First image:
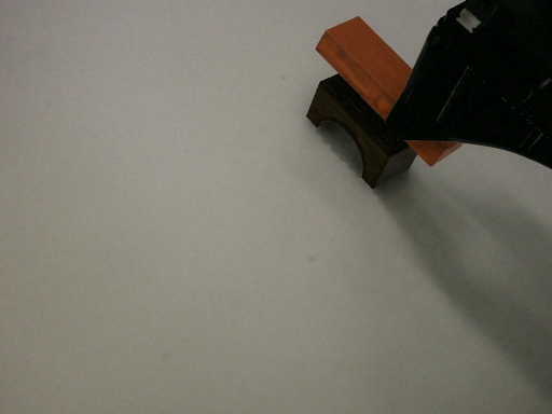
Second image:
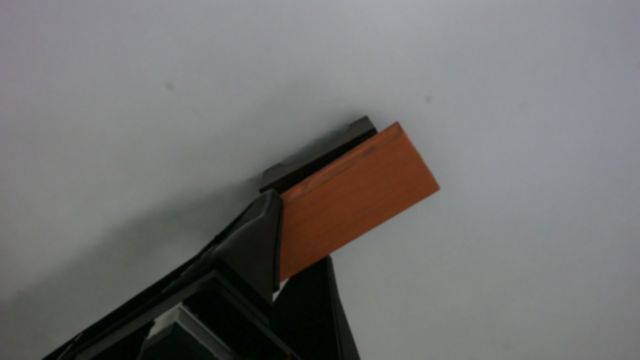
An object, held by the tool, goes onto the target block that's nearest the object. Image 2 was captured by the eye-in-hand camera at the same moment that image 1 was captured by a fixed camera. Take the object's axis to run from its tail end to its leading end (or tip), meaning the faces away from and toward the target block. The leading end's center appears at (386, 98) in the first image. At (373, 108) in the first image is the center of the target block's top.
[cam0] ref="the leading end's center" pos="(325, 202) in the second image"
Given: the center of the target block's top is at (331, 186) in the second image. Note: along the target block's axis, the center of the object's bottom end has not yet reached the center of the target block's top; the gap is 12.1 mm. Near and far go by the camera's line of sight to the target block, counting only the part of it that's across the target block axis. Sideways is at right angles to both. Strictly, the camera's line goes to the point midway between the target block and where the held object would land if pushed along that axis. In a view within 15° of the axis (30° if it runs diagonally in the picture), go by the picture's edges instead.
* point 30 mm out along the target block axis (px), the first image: (391, 70)
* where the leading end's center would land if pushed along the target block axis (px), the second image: (324, 192)
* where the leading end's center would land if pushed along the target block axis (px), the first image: (379, 113)
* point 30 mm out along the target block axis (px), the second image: (336, 212)
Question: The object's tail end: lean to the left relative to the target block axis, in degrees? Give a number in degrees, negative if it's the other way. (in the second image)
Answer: 1
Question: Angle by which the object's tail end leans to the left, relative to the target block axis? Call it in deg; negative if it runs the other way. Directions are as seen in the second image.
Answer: 1
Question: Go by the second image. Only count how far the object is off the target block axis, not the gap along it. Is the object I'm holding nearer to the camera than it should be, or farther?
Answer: It's farther than it should be.
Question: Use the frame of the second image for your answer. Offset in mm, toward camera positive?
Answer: -2 mm
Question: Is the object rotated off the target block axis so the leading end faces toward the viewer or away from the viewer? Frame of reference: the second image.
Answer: toward
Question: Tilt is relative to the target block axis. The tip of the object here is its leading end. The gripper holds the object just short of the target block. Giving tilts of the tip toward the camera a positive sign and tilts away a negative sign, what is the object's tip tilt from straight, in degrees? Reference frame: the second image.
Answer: +9°
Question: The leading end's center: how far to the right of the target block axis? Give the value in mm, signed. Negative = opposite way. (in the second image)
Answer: -4
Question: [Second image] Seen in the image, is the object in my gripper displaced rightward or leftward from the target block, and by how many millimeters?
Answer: Leftward, 4 mm
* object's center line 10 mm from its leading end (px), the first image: (395, 85)
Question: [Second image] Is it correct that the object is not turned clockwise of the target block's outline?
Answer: Yes
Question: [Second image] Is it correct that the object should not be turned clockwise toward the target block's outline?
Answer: No
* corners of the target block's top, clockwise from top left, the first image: (318, 81), (357, 63), (428, 137), (389, 157)
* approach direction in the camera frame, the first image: [-0.23, 0.57, 0.79]
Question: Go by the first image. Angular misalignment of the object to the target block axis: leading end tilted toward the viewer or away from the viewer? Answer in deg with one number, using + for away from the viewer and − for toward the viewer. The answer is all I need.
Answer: -5
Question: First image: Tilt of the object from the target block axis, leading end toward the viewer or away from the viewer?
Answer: toward
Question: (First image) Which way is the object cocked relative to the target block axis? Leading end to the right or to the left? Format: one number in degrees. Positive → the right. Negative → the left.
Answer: -8
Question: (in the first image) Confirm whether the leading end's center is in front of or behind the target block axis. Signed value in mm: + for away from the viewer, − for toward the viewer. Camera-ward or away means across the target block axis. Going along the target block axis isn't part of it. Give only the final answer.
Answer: -1
